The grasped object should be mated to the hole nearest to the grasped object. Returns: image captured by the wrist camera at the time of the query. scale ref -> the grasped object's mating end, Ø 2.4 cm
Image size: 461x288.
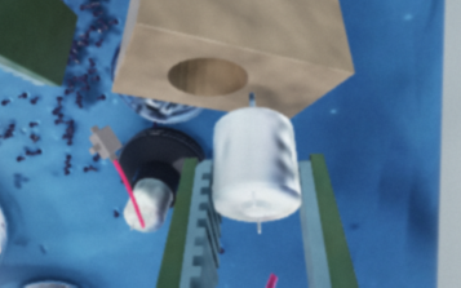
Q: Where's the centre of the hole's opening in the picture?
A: x=208, y=78
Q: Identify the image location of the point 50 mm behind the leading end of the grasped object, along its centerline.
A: x=258, y=268
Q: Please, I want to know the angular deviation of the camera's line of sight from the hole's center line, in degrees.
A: 62 deg
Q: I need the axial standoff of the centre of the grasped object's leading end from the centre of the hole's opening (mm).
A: 3.8 mm
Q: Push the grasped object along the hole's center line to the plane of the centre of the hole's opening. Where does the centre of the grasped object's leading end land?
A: x=251, y=83
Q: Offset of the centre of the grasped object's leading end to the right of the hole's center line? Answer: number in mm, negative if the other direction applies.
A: 14.4
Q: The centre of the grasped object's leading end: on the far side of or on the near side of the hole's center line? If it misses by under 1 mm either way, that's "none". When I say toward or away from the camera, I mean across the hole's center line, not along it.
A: far side
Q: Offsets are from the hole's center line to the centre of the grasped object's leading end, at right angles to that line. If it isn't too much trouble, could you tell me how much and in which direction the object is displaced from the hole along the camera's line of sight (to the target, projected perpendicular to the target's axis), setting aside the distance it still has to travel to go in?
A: 3.5 mm away from the camera
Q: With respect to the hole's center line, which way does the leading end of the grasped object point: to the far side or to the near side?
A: far side
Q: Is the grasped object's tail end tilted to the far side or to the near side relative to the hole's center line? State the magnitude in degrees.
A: near side, 11 deg
